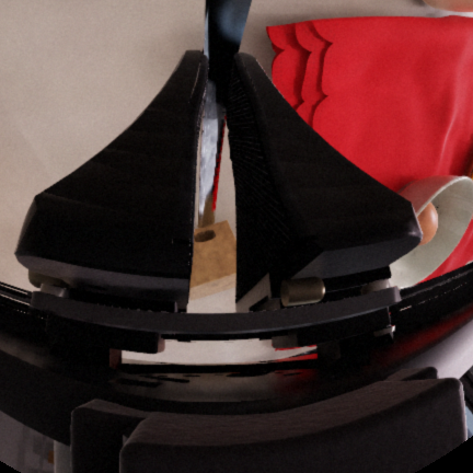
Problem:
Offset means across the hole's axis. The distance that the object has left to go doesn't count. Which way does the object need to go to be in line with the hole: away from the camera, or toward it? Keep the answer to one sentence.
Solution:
It needs to go toward the camera.

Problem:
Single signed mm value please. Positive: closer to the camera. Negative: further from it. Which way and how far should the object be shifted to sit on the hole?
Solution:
1.8
